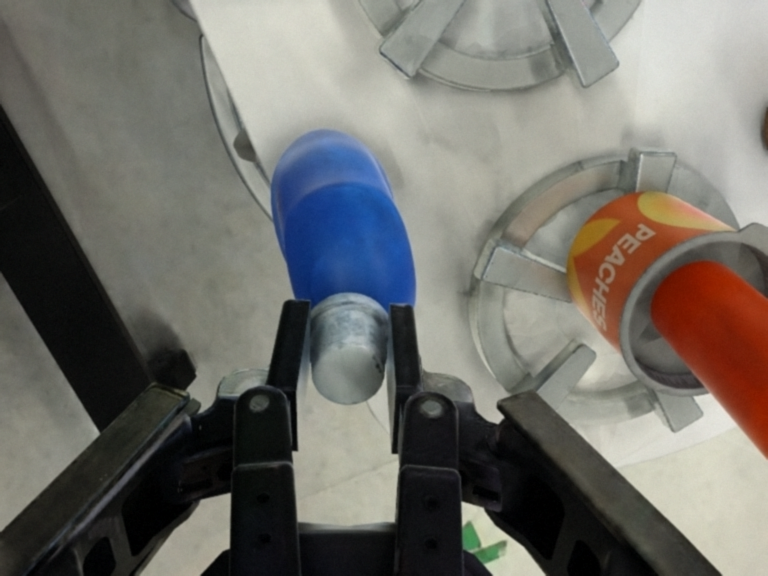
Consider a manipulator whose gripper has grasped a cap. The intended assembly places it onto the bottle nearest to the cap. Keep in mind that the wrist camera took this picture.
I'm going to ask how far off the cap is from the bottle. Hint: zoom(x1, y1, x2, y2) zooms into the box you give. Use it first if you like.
zoom(280, 240, 440, 400)
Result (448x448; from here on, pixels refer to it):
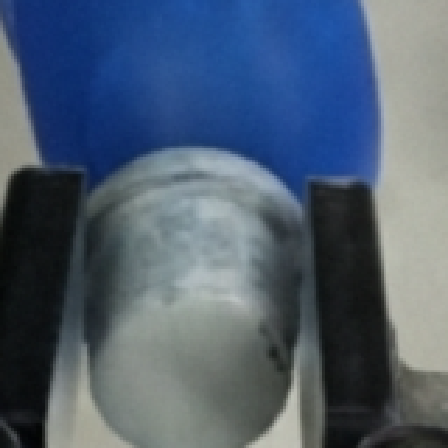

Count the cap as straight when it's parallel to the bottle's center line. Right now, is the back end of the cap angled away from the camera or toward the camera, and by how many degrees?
Away from the camera, 4 degrees

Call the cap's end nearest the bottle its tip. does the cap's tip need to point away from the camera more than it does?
yes

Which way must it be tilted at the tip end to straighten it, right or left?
left

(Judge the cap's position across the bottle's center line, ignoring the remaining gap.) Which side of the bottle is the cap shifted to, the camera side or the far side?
The far side, 6 mm.

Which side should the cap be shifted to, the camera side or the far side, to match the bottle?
The camera side, 6 mm.
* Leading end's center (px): (191, 255)
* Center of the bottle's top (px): (225, 174)
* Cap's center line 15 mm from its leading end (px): (191, 329)
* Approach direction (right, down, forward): [-0.13, -0.33, 0.93]
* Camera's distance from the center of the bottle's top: 21.6 cm
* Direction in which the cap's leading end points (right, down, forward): [-0.04, -0.42, 0.91]
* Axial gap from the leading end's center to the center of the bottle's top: 5 mm
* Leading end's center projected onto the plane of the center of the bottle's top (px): (187, 237)
